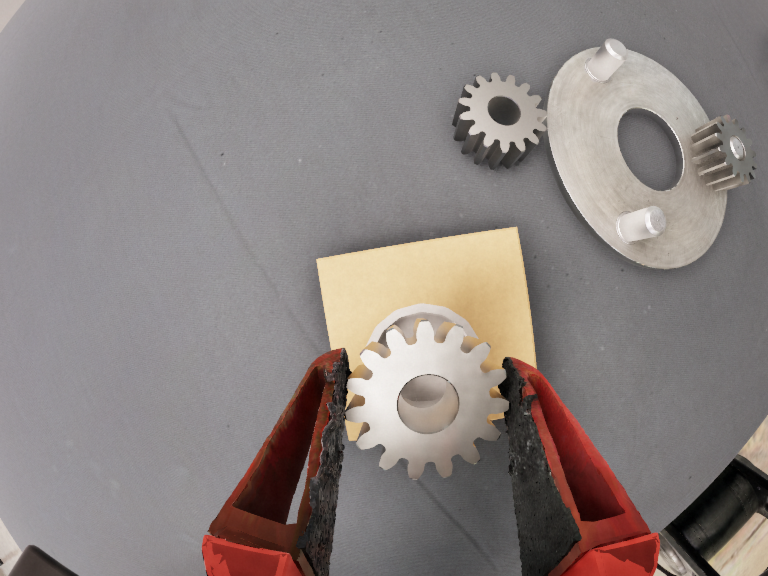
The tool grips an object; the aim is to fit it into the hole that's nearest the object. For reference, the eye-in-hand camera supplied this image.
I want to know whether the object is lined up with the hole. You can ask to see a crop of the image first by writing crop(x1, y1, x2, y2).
crop(320, 250, 540, 470)
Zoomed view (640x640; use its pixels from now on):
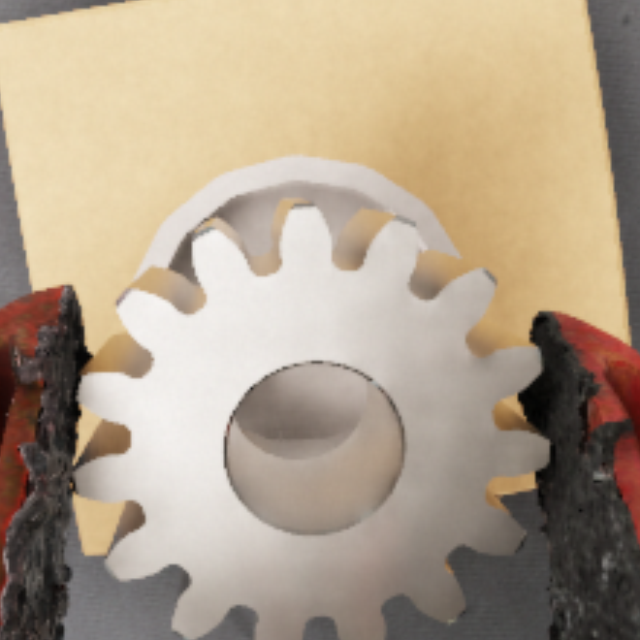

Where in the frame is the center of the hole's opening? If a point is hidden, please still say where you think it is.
(301, 331)

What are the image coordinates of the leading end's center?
(298, 392)

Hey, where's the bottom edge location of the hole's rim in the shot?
(298, 473)

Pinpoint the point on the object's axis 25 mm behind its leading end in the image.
(314, 449)

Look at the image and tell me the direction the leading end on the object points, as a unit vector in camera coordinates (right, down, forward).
[0.05, 0.07, 1.00]

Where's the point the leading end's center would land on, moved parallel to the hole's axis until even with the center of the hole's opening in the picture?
(287, 318)

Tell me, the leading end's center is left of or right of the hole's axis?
Left

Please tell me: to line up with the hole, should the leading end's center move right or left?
Right

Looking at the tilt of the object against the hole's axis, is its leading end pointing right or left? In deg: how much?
Left, 1.0 degrees

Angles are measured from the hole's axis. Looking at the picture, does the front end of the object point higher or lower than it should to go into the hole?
lower

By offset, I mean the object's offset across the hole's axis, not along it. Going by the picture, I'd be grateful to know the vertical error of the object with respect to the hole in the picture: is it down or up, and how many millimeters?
Up, 2.0 mm

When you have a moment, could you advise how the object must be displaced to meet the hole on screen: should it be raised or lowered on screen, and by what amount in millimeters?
Lowered, 2.0 mm

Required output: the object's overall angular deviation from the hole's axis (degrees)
4.7 degrees
